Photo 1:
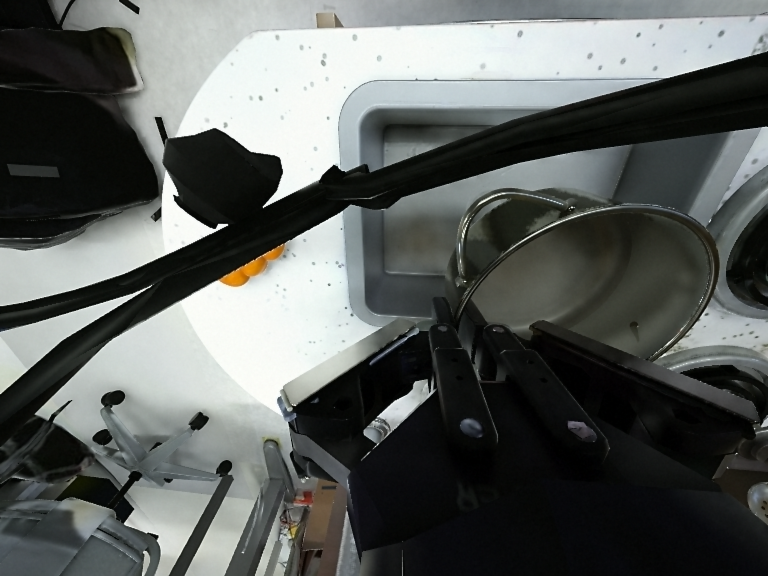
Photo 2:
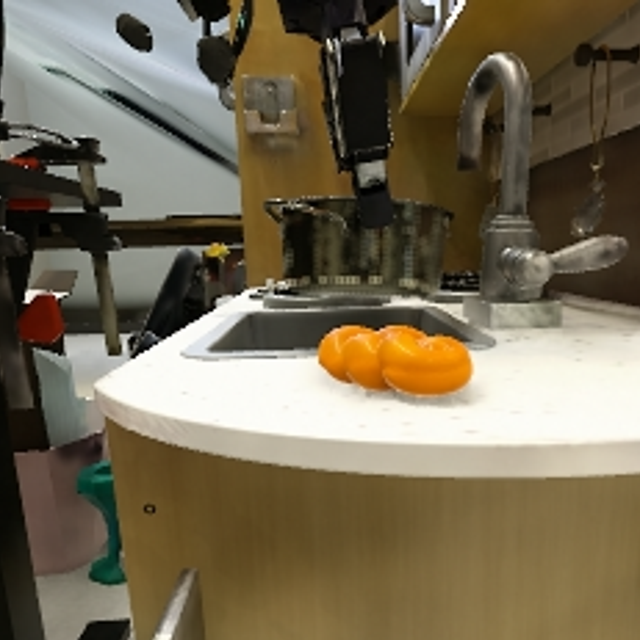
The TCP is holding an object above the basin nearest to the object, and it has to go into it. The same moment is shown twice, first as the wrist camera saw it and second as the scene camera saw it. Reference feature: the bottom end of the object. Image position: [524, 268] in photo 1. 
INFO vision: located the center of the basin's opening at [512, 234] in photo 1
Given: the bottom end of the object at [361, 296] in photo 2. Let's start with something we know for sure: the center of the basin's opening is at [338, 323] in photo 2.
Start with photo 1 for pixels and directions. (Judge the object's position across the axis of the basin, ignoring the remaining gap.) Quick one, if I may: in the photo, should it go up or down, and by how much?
Up, 18 mm

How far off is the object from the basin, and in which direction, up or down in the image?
18 mm down

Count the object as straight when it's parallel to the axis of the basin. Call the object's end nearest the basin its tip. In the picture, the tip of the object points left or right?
left

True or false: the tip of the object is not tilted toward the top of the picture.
False

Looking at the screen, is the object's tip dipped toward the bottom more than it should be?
No

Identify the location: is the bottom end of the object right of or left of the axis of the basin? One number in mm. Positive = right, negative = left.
7

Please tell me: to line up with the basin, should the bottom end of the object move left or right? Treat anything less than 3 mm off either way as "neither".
left
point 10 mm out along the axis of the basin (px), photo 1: [516, 239]
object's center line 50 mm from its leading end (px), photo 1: [562, 312]
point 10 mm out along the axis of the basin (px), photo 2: [338, 310]
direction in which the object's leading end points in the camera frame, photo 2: [-0.04, 0.99, 0.12]
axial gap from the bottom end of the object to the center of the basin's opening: 19 mm
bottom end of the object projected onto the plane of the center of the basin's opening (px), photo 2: [362, 322]
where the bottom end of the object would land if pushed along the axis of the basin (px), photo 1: [516, 257]

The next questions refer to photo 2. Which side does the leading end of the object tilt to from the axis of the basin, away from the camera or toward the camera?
toward

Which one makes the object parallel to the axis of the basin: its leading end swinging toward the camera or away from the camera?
away

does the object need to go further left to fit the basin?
yes

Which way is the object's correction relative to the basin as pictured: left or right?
Left
